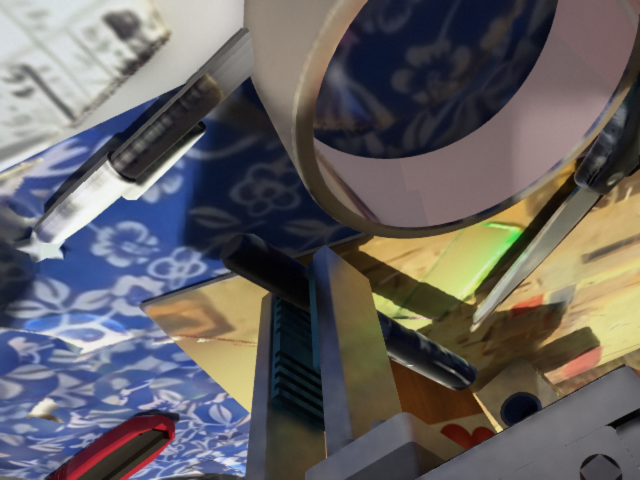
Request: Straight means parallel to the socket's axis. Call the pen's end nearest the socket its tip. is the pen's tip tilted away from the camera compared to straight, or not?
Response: no
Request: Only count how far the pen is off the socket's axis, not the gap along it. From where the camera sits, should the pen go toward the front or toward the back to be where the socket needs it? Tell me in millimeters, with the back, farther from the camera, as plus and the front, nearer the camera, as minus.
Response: -2.6 mm
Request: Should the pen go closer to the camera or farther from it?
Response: Closer
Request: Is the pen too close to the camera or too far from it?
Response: Too far
